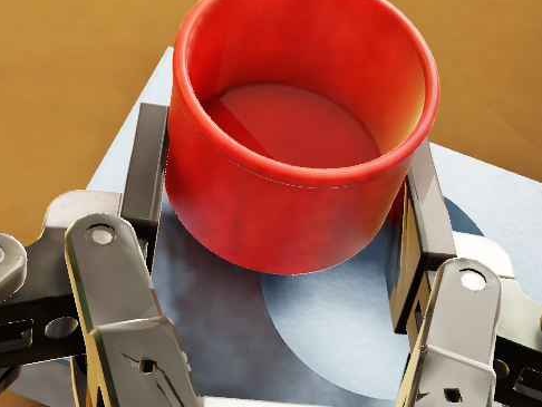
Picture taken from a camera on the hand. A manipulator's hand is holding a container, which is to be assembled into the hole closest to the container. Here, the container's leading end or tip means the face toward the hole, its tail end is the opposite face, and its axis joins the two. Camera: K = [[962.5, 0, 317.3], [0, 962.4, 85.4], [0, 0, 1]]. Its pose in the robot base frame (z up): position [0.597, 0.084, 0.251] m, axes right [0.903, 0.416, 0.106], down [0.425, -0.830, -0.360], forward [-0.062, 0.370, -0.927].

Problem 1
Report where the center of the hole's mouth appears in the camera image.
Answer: (384, 276)
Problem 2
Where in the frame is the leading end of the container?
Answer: (278, 171)
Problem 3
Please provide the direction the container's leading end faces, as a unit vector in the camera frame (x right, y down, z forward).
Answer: [-0.19, 0.61, 0.77]
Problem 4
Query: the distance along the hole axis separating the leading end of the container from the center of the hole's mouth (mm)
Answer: 14 mm
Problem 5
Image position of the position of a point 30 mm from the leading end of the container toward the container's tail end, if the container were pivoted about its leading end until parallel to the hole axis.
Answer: (301, 85)
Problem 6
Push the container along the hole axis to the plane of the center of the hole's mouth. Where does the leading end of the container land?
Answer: (270, 204)
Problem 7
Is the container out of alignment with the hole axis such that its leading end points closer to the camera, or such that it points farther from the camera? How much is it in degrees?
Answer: 0°
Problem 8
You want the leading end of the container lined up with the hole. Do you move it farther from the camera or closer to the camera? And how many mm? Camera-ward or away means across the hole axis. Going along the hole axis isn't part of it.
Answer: Closer, 7 mm
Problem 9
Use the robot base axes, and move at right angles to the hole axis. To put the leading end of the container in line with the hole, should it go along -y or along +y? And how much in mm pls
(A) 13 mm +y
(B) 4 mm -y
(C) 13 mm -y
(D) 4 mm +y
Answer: B
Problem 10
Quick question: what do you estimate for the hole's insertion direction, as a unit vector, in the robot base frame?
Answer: [0.05, -0.30, -0.95]
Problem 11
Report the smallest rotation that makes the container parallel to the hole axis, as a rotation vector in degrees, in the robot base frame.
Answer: [0, -1, 0]
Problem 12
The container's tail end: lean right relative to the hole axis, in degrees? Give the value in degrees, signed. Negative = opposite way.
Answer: 1
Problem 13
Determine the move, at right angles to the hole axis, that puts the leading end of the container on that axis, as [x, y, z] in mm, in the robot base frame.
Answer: [29.6, -4.3, 3.0]
